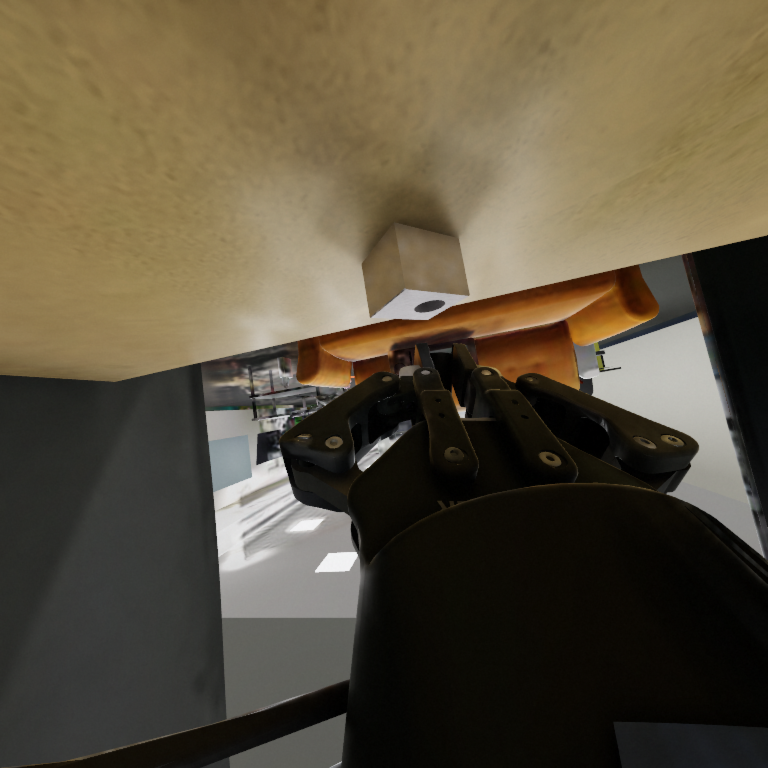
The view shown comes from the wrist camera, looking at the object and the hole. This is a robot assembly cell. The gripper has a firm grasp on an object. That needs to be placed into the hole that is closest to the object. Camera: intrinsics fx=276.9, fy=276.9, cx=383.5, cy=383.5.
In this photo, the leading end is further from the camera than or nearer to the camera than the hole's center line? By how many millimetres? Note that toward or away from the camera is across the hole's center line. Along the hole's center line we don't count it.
0.0 mm
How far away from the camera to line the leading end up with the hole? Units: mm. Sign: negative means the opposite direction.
0.0
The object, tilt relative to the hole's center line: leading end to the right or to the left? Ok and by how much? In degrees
10° right
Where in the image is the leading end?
[438, 355]
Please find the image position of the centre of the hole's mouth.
[429, 306]
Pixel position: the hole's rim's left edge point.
[414, 310]
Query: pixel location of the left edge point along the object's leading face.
[424, 355]
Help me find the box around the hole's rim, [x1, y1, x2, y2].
[414, 300, 445, 312]
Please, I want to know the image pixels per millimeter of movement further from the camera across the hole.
0.5
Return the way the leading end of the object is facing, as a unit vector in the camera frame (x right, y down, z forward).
[0.02, -0.99, 0.10]
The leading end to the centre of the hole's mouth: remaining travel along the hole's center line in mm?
31.2 mm
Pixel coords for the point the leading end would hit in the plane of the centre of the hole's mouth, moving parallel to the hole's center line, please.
[430, 306]
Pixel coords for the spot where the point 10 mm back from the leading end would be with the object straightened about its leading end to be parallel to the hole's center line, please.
[441, 371]
